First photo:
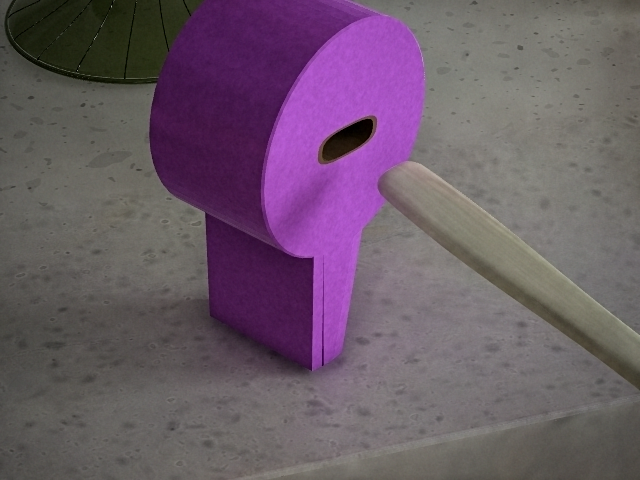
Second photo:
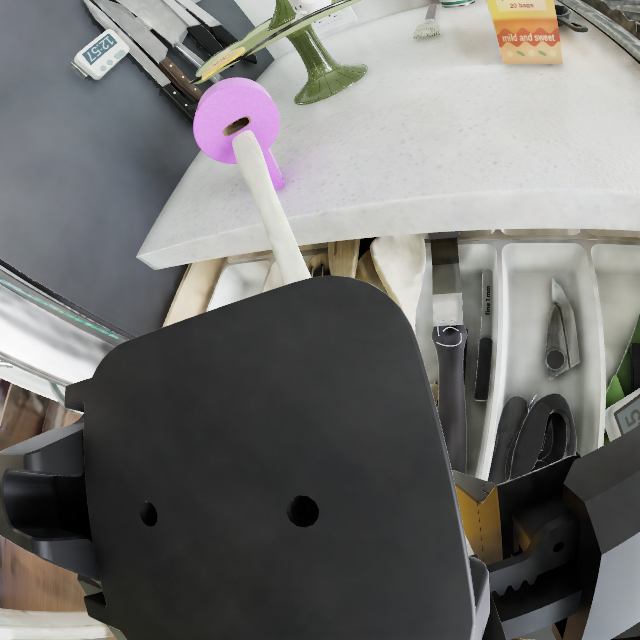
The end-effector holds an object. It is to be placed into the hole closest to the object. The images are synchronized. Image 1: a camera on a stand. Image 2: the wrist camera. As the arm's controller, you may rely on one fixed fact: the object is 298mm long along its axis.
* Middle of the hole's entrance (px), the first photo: [347, 139]
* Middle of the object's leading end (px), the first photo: [390, 171]
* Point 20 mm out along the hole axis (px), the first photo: [403, 164]
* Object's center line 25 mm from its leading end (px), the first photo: [457, 223]
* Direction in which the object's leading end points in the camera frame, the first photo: [-0.72, -0.59, 0.37]
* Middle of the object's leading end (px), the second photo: [241, 134]
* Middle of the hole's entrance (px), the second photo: [236, 126]
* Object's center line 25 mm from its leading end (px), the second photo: [247, 151]
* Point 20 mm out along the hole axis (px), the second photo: [237, 133]
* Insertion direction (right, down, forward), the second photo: [-0.26, -0.78, 0.58]
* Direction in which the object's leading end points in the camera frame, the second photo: [-0.34, -0.87, 0.35]
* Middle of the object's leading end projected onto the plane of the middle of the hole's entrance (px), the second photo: [240, 129]
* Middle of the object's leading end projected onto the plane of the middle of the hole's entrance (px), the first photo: [348, 151]
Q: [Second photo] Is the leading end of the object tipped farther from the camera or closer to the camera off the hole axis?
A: Closer
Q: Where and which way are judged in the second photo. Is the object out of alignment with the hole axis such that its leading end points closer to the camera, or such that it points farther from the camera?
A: Closer
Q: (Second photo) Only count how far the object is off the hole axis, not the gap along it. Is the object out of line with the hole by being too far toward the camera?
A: No
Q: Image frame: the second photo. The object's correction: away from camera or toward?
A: Toward the camera.
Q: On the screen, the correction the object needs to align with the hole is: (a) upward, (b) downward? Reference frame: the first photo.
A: (a) upward
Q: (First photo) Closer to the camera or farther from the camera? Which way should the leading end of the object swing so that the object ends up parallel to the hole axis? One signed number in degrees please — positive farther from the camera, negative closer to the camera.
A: 8
